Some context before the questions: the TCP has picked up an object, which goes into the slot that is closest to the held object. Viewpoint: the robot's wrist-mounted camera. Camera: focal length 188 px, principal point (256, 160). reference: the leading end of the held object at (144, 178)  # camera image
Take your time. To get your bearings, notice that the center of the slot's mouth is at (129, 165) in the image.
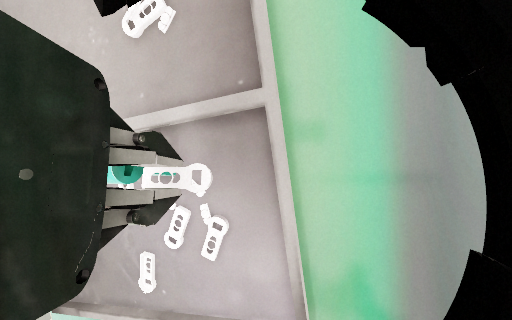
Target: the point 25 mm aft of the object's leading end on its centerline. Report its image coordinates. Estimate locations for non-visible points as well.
(173, 178)
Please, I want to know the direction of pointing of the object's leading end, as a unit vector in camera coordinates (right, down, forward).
[-1.00, 0.00, 0.02]
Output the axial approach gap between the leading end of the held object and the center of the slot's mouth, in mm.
21
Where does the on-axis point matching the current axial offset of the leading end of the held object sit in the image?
(147, 165)
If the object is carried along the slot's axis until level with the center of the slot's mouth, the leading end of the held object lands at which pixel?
(126, 178)
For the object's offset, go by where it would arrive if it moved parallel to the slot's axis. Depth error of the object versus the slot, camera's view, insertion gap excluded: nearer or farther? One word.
nearer
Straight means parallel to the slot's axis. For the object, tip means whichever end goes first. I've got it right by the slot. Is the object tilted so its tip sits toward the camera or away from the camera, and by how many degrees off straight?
Tip toward the camera, 15°
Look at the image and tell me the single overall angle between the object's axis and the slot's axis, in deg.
15
